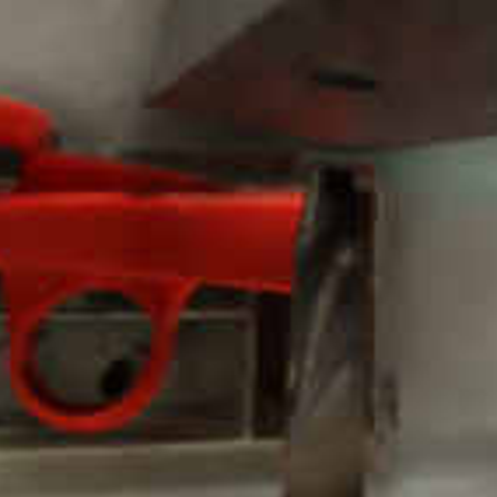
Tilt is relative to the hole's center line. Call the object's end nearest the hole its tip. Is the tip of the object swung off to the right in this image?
No.
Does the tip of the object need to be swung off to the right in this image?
Yes.
